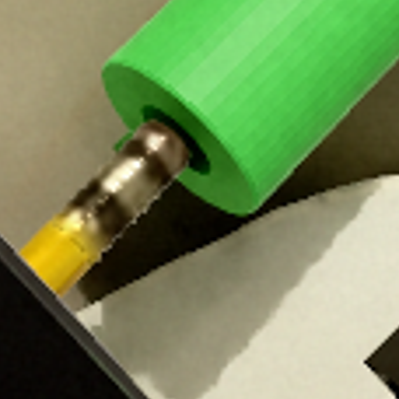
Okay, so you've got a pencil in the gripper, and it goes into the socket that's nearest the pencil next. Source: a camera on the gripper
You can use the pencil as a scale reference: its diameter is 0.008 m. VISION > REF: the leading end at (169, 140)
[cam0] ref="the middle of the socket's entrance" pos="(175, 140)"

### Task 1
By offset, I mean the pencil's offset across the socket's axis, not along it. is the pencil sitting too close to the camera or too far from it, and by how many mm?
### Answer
too close to the camera, 7 mm
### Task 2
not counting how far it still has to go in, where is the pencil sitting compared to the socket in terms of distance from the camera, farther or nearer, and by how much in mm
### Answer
nearer, 7 mm
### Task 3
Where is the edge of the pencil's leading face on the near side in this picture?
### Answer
(176, 133)
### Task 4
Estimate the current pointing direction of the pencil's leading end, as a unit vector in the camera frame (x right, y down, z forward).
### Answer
[0.67, -0.65, 0.35]
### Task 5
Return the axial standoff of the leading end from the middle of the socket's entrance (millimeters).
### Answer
3 mm
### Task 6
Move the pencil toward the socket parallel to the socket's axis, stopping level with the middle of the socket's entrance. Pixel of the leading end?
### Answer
(183, 125)
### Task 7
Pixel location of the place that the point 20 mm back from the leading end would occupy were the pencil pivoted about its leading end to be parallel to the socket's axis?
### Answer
(61, 249)
